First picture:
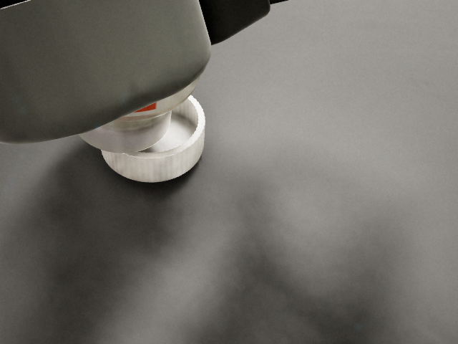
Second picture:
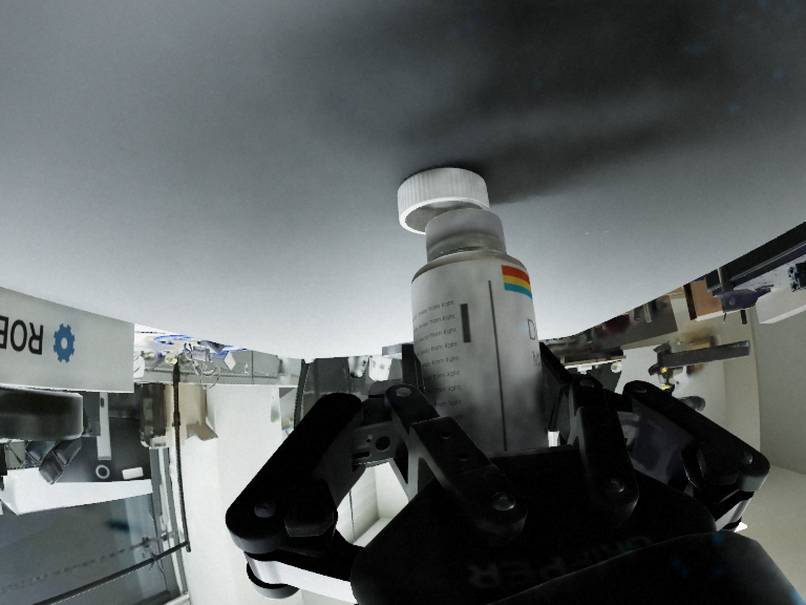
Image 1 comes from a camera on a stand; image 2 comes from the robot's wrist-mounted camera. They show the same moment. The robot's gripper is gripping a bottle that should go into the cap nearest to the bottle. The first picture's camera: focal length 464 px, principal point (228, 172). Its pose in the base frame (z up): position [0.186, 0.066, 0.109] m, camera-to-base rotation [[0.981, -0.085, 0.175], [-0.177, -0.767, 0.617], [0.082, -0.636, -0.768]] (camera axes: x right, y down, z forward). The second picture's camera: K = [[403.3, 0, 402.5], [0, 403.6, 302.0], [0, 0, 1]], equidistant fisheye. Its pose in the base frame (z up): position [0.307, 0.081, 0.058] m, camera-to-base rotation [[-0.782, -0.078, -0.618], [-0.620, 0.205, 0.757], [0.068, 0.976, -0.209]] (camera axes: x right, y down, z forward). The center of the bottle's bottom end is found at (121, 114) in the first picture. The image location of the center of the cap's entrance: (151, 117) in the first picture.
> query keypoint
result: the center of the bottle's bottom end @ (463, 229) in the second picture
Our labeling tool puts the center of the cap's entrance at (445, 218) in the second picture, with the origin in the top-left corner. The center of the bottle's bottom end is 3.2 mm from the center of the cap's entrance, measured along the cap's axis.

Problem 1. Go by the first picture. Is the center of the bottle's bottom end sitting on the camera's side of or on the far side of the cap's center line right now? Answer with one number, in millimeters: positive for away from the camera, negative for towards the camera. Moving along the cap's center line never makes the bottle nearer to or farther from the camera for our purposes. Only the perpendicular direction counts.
-1

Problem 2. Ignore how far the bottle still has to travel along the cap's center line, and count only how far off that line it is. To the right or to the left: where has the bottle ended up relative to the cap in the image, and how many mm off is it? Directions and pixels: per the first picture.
To the left, 10 mm

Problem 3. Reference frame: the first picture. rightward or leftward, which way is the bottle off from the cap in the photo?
leftward

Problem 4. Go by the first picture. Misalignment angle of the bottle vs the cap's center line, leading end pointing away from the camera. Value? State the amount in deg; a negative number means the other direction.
5

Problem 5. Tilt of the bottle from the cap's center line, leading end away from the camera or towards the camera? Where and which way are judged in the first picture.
away

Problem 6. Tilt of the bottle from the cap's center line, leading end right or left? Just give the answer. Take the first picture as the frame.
left

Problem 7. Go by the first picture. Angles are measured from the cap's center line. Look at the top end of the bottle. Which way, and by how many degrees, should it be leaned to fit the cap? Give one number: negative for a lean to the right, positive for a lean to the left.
+5°
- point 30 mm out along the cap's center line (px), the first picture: (147, 49)
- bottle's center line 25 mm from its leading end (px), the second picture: (469, 280)
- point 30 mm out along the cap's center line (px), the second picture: (452, 284)
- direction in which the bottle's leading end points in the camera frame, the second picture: [-0.04, -0.94, 0.33]
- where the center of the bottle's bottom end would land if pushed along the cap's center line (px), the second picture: (462, 222)
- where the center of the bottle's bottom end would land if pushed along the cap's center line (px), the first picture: (122, 121)
